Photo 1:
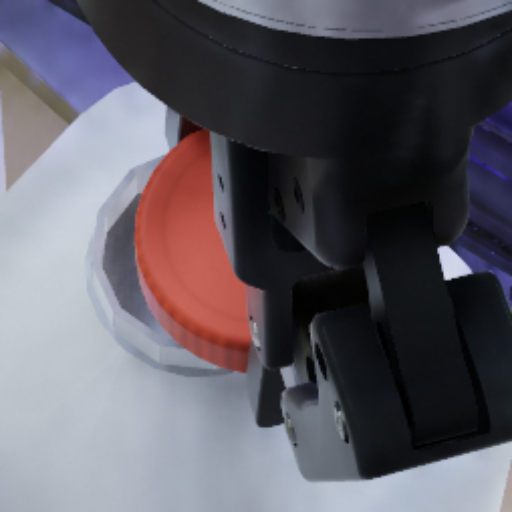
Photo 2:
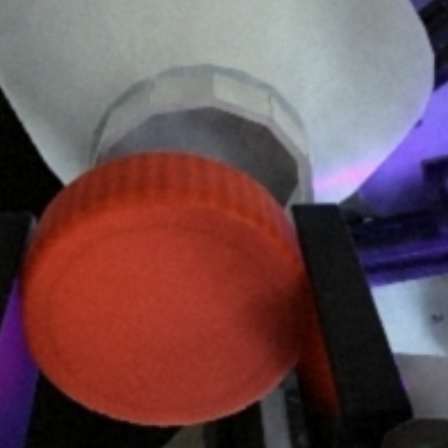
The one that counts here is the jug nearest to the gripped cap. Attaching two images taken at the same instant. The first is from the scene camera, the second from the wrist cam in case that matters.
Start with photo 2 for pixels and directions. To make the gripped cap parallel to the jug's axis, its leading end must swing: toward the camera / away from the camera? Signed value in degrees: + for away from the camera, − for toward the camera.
-1
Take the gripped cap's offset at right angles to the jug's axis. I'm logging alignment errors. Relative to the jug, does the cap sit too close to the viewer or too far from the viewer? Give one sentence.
It sits too far from the viewer.
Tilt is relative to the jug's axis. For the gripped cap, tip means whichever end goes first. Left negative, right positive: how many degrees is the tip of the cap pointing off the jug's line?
-3°
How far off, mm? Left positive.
4.7 mm
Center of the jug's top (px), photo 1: (200, 248)
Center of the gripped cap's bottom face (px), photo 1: (263, 258)
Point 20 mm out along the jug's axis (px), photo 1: (201, 206)
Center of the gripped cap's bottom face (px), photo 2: (164, 264)
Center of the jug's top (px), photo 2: (200, 203)
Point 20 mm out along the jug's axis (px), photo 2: (197, 292)
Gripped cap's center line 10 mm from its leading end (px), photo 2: (163, 309)
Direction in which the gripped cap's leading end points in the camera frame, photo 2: [0.03, -0.41, 0.91]
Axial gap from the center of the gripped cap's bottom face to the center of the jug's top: 3.3 mm
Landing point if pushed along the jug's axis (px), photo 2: (165, 250)
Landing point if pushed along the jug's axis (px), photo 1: (263, 265)
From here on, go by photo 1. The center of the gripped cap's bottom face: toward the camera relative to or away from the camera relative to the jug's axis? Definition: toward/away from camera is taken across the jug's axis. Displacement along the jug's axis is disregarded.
Toward
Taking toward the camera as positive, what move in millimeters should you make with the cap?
-2.3 mm
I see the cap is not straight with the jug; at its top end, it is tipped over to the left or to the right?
It is tipped to the left.
